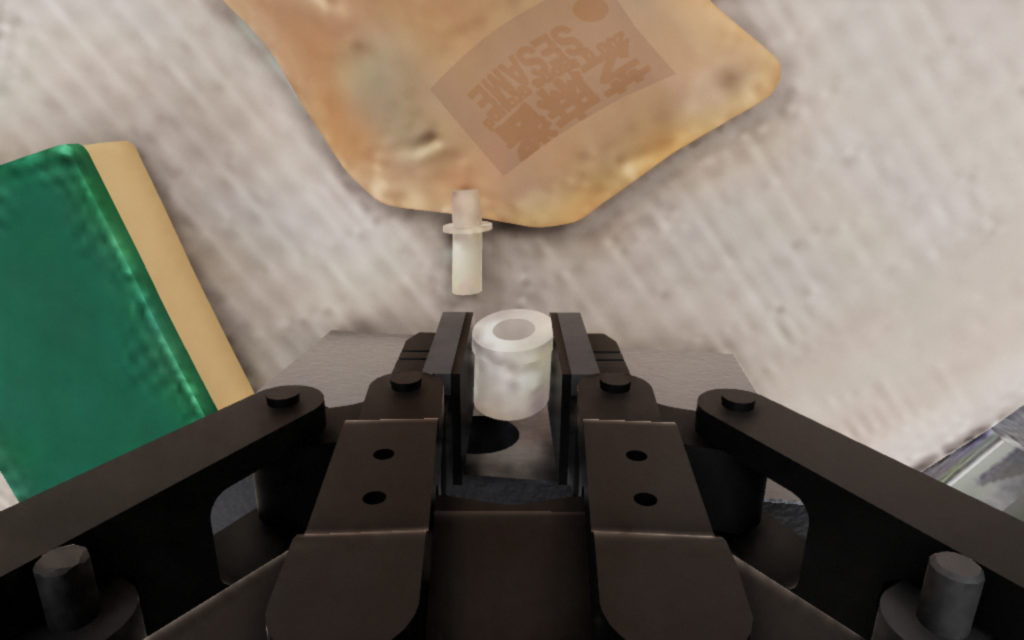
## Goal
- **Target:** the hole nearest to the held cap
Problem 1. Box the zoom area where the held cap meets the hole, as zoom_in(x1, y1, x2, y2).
zoom_in(400, 270, 640, 510)
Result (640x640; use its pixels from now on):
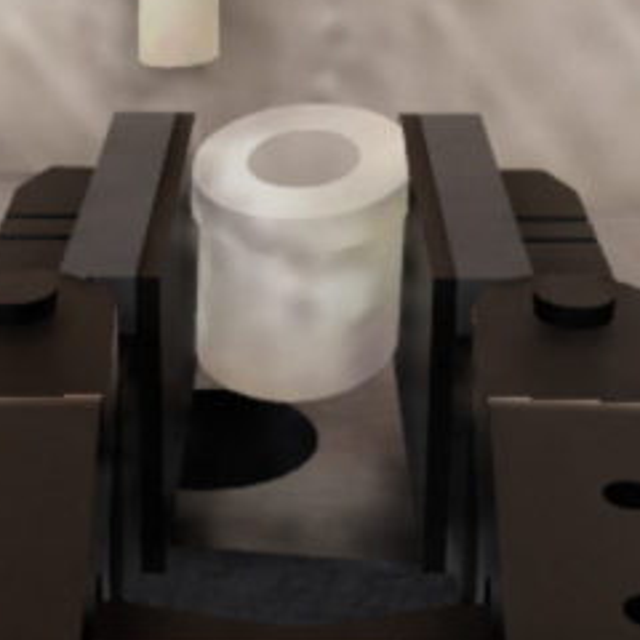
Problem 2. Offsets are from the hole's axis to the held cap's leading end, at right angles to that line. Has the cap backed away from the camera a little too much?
Yes
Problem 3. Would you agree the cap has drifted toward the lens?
No
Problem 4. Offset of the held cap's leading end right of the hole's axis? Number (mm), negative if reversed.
7
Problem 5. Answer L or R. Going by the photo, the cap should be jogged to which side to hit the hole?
L
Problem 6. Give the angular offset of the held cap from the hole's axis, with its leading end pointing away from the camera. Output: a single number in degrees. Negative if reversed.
11
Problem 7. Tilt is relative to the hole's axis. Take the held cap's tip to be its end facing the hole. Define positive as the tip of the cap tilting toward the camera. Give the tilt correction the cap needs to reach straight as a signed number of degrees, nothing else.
11
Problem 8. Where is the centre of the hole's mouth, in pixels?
x=205, y=436
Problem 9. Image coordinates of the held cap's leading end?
x=292, y=353
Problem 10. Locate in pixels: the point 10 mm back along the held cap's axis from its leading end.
x=297, y=249
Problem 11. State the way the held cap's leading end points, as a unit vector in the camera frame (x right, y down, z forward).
[-0.04, 0.89, 0.46]
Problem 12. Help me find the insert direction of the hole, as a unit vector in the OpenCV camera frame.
[-0.03, 0.96, 0.28]
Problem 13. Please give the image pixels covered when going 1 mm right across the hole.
12.3
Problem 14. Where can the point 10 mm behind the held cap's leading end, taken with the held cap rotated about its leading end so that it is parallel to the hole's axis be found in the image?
x=295, y=238
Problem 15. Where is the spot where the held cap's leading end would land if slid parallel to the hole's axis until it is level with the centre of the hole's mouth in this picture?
x=290, y=422
